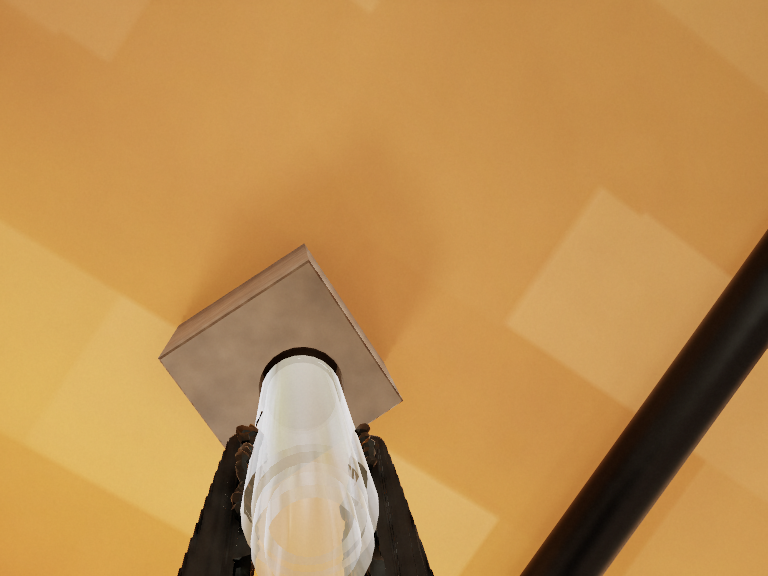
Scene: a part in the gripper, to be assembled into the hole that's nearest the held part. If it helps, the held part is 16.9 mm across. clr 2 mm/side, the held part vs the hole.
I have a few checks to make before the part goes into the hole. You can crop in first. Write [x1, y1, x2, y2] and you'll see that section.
[50, 220, 390, 560]
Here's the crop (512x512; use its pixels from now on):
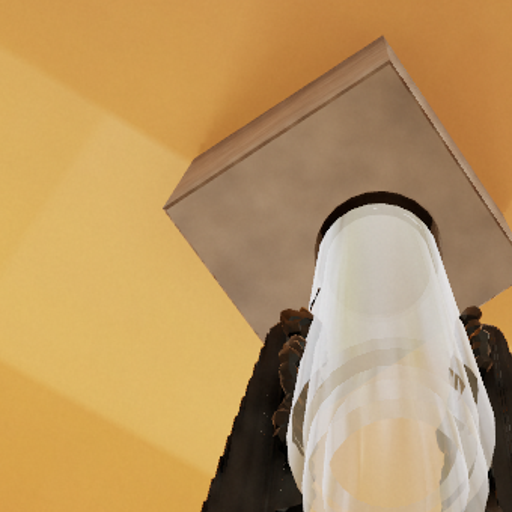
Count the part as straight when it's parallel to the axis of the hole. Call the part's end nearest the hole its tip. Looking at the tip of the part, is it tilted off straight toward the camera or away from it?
Away
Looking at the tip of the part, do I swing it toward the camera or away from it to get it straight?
Toward
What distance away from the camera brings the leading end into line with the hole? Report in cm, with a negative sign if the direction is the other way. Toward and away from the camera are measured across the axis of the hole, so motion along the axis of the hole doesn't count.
0.63
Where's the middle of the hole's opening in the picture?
(379, 253)
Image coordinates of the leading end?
(378, 262)
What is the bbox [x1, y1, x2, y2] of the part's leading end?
[317, 202, 438, 321]
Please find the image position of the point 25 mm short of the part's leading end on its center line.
(381, 306)
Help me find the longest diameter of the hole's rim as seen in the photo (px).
130
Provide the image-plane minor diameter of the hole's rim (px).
123
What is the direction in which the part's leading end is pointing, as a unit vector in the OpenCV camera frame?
[-0.13, -0.07, 0.99]
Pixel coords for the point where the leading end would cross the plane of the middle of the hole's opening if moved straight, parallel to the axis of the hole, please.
(374, 216)
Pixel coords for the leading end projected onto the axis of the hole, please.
(383, 304)
